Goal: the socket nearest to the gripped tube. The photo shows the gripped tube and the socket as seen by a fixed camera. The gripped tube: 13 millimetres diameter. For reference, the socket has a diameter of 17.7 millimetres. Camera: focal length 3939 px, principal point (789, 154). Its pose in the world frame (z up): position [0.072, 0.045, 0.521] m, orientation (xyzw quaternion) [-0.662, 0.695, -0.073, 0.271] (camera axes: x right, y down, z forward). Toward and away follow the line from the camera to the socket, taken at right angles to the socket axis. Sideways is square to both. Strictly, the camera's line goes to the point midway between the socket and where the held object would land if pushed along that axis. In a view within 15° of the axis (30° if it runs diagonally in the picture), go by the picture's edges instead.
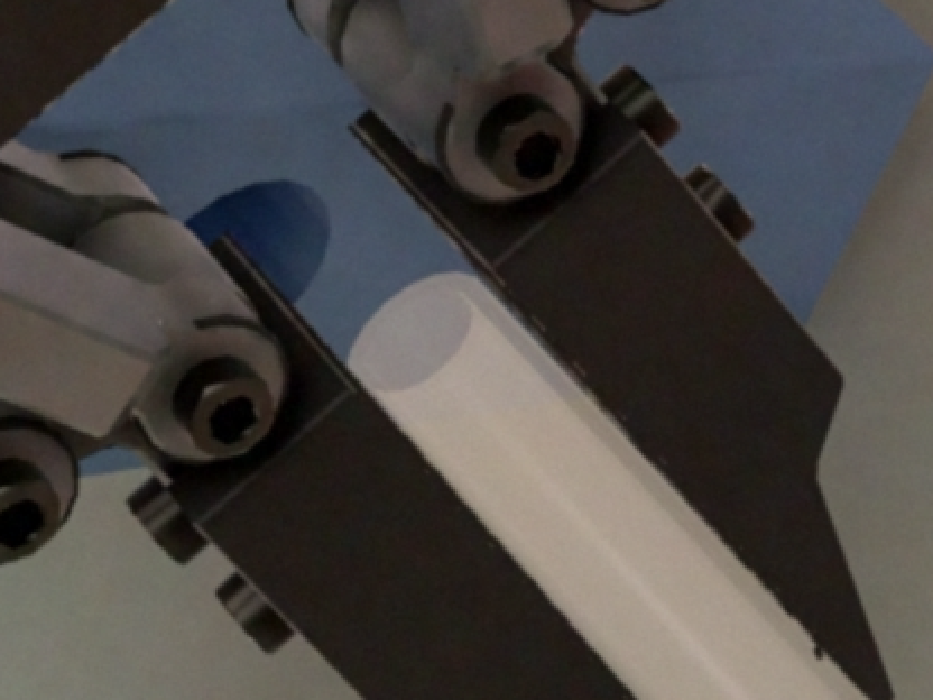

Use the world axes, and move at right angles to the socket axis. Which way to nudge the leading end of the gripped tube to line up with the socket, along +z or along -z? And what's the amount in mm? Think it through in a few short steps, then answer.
Move right ≈ -7.1 mm, along [0.65, -0.76, 0.00]
Move to the far side ≈ -1.5 mm, along [0.00, 0.00, -1.00]
z: -7.1 × 0.0 + -1.5 × -1.0 = 1.5 mm
=> +z, 1.5 mm
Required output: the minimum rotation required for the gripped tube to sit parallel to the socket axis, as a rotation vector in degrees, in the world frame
[1, -1, 0]
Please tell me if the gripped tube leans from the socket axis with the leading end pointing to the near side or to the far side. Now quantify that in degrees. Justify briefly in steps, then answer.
Leading end at (417, 340)
30 mm back along its center line: (649, 596)
If it were straight, that would be at (649, 601)
The difference has a component of 3.4 px to the near side
At about 6.7 px/mm, that's 3.4 / 6.7 = 0.5 mm
Its rear end leans asin(0.5 / 30) = 1° that way, so its leading end points to the far side
=> Far side, 1°
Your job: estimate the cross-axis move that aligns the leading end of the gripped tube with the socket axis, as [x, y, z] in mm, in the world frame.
[-4.6, 5.4, 1.6]
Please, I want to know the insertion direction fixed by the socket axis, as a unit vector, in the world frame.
[0.76, 0.65, 0.00]
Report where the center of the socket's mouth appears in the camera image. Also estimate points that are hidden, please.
(233, 271)
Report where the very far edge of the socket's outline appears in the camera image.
(278, 320)
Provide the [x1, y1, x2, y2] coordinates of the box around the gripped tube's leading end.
[345, 272, 488, 407]
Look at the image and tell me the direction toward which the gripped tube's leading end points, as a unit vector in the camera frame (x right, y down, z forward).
[-0.60, -0.59, 0.54]
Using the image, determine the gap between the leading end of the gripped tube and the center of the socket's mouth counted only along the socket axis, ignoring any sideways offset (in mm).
15.0 mm
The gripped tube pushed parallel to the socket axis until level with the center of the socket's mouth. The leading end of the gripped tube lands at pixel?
(311, 220)
